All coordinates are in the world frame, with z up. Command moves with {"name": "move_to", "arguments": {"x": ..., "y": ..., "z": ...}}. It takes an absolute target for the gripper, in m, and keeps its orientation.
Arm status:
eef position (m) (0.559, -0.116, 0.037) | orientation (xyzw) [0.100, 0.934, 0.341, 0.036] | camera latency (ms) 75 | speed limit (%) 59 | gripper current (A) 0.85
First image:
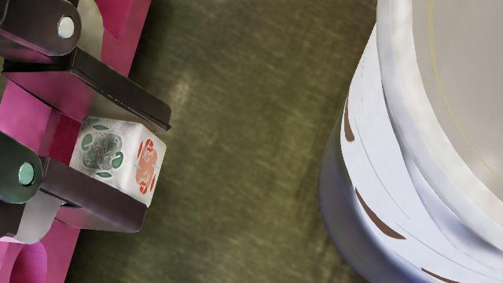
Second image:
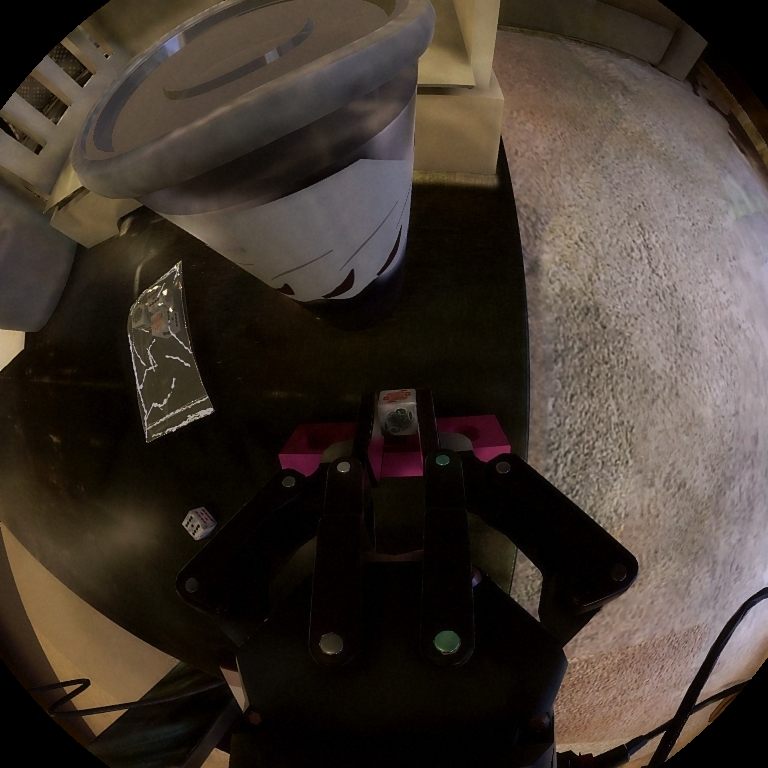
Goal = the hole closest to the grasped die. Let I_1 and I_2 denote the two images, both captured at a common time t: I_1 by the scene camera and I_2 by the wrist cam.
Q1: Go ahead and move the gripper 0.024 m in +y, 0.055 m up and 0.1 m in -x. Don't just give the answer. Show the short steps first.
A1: Now at (0.559, -0.116, 0.037)
Move by (-0.100, 0.024, 0.055)
x: 0.559 - 0.100 = 0.459
y: -0.116 + 0.024 = -0.092
z: 0.037 + 0.055 = 0.092
=> {"name": "move_to", "arguments": {"x": 0.459, "y": -0.092, "z": 0.092}}
